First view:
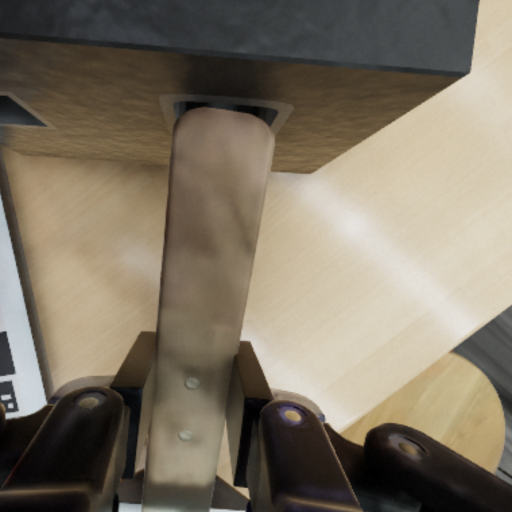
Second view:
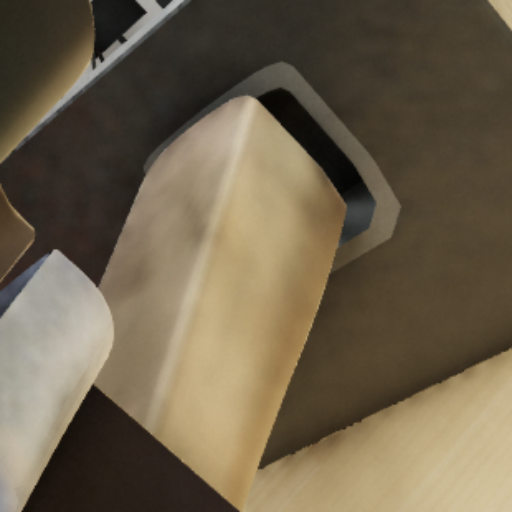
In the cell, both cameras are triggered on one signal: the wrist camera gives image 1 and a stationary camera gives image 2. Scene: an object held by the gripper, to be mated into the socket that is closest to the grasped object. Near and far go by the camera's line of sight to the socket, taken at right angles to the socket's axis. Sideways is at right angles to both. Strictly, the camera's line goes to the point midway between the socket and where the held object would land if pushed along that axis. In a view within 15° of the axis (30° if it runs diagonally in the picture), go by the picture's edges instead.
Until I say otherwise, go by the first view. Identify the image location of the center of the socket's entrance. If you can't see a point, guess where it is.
x=222, y=127
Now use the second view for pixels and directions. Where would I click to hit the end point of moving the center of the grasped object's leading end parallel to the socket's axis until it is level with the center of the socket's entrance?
x=260, y=172
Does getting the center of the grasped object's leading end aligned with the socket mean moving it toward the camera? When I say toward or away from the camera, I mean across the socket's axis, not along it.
No
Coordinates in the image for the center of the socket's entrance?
x=275, y=189
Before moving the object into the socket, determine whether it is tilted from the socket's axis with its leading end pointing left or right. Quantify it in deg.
1° right
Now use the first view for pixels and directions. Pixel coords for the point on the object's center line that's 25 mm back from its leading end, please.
x=213, y=215
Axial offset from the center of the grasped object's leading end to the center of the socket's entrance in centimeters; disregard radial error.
0.14 cm
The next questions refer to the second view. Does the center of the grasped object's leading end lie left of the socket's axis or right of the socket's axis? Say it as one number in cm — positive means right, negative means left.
-0.34
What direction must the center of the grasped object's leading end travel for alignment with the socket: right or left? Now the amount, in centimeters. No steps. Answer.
0.34 cm right
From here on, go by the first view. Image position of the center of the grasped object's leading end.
x=224, y=126
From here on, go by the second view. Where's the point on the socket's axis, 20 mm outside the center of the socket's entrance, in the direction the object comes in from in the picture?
x=244, y=260
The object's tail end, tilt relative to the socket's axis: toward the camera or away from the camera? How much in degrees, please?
4° away
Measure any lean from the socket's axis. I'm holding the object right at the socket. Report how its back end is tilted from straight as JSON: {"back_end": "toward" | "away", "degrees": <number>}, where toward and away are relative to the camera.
{"back_end": "away", "degrees": 4}
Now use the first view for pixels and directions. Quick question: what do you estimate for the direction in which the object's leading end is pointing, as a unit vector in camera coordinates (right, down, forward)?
[0.12, -0.99, -0.10]
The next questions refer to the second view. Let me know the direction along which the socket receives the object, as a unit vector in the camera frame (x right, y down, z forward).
[0.21, -0.48, 0.85]
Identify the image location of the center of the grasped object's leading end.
x=258, y=176
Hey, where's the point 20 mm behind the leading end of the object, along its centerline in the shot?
x=218, y=252
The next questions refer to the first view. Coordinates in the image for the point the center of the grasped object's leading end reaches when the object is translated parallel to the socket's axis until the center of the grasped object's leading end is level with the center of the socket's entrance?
x=224, y=121
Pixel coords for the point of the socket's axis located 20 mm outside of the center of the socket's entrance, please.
x=219, y=196
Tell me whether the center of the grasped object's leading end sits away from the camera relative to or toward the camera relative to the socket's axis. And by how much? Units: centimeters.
0.38 cm toward
